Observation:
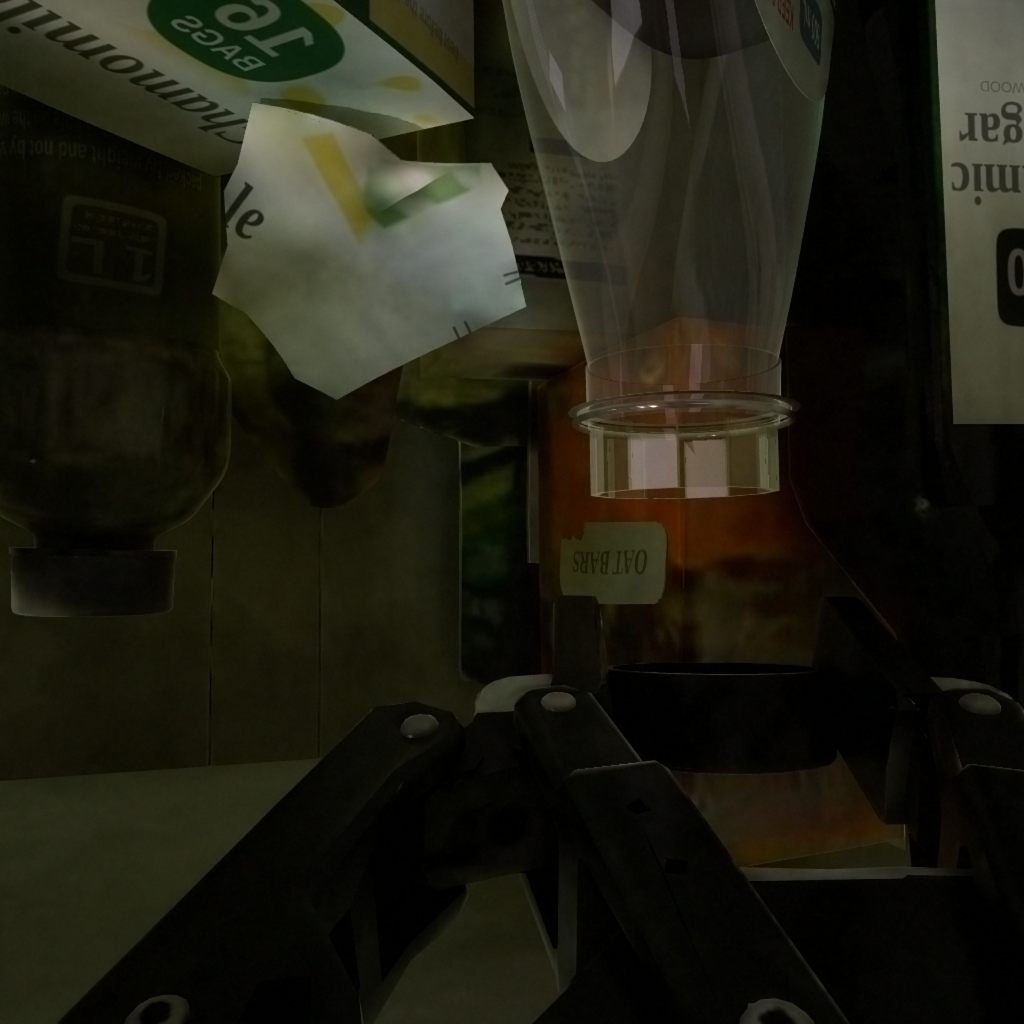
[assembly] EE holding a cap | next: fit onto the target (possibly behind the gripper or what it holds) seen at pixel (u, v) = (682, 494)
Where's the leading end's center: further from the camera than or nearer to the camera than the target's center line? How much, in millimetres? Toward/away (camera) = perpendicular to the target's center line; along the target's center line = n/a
Can't tell exactly from this view: probably between 5.0 mm nearer and 6.0 mm further. I'd look again from closer, or from another side.

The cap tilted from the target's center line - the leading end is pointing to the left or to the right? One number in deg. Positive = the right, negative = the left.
-2

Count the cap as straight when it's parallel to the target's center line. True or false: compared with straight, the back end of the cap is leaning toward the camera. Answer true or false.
true
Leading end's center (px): (712, 666)
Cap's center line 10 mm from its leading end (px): (714, 724)
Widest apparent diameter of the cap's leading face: 227 px
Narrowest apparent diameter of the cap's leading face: 15 px
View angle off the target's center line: 86°
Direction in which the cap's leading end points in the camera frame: [-0.02, -0.99, 0.11]
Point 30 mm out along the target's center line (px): (684, 661)
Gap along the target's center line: 30.2 mm
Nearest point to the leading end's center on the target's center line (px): (684, 662)
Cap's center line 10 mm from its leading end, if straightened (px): (713, 724)
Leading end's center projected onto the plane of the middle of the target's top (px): (710, 492)
